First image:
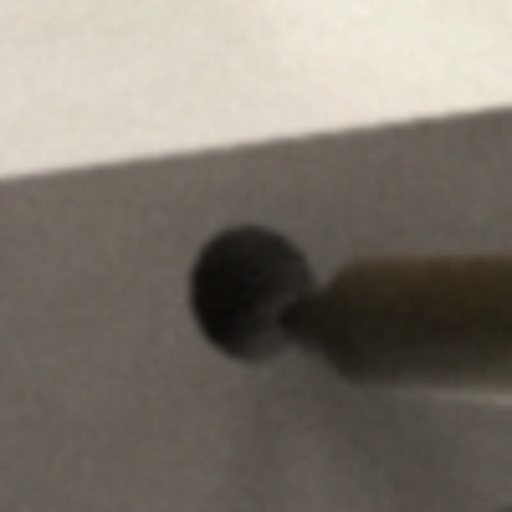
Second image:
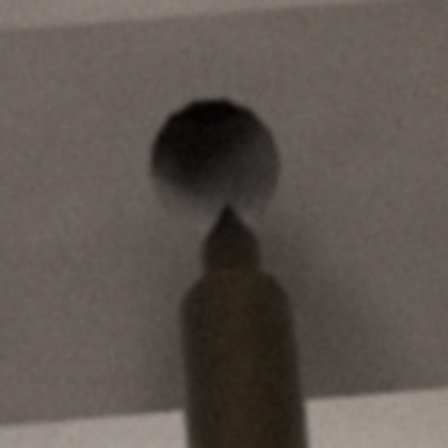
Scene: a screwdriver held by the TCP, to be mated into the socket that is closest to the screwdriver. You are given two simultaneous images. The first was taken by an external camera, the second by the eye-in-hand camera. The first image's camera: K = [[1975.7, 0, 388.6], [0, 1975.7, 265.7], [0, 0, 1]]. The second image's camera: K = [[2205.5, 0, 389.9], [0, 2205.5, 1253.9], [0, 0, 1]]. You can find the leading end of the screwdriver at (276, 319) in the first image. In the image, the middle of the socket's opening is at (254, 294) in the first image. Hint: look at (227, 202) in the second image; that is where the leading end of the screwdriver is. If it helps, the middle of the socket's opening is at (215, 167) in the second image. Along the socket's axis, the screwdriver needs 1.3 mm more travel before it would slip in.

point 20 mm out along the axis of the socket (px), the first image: (381, 242)
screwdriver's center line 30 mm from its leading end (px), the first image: (496, 326)
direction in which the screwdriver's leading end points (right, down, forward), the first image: [-0.50, 0.01, 0.87]
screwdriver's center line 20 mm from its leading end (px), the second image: (240, 361)
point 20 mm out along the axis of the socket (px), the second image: (228, 281)
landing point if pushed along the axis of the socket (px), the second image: (226, 195)
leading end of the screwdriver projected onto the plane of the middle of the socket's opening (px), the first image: (269, 322)
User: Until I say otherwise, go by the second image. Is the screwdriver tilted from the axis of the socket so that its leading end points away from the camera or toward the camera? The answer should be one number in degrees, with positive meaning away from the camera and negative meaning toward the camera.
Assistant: -10
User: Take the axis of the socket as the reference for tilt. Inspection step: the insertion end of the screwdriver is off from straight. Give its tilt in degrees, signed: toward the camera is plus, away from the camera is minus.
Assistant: 10°
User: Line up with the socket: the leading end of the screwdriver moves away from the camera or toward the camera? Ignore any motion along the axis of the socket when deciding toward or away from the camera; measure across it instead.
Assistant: toward
